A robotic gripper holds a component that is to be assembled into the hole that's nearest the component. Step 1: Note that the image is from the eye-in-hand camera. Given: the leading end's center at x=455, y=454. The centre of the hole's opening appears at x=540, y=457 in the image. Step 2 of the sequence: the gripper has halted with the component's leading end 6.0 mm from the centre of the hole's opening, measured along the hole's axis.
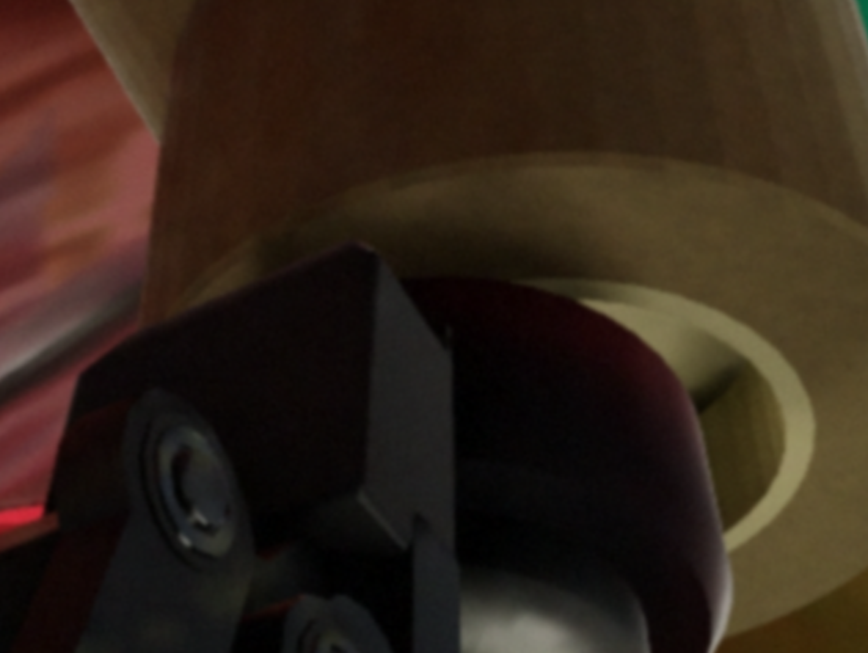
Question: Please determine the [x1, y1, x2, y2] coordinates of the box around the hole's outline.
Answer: [301, 298, 785, 588]

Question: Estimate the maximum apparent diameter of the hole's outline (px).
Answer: 484

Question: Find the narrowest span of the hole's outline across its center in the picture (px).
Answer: 288

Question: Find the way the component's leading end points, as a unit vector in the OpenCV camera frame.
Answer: [0.10, -0.62, 0.77]

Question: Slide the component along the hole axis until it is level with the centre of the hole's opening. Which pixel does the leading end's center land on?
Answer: x=452, y=374

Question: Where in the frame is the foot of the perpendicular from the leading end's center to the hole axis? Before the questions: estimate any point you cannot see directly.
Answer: x=547, y=536

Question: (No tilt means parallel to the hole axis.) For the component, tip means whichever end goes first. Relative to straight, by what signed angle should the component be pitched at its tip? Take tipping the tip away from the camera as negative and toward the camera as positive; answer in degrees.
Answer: +6°

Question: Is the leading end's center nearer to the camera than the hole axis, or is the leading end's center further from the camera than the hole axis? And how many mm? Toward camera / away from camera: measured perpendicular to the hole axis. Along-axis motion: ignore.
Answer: 9 mm nearer

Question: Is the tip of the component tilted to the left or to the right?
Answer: The tip is tilted to the right.

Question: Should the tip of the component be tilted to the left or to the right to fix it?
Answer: The tip should be tilted to the left.

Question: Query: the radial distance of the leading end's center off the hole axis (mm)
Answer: 10
